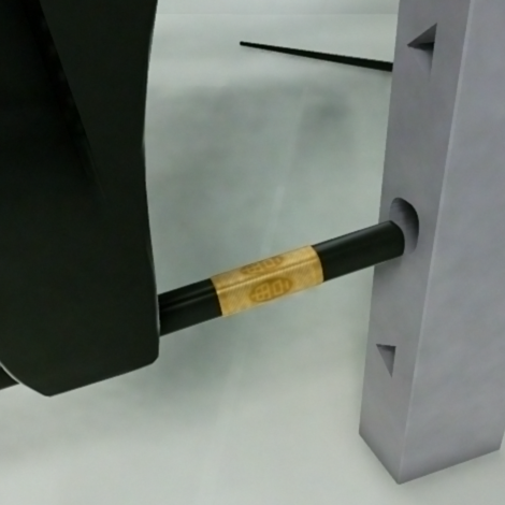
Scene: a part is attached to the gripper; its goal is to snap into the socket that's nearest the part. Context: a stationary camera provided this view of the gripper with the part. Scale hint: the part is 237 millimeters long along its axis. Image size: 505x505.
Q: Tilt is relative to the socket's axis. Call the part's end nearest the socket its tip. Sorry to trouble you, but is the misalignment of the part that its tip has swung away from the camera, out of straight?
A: No

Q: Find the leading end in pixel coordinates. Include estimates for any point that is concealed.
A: [398, 237]

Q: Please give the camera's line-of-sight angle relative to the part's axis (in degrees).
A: 67°

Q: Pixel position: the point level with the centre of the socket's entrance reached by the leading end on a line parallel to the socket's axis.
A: [406, 235]

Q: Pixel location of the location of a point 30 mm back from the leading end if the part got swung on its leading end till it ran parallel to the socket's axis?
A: [252, 268]

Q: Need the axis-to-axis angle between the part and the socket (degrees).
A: 10°
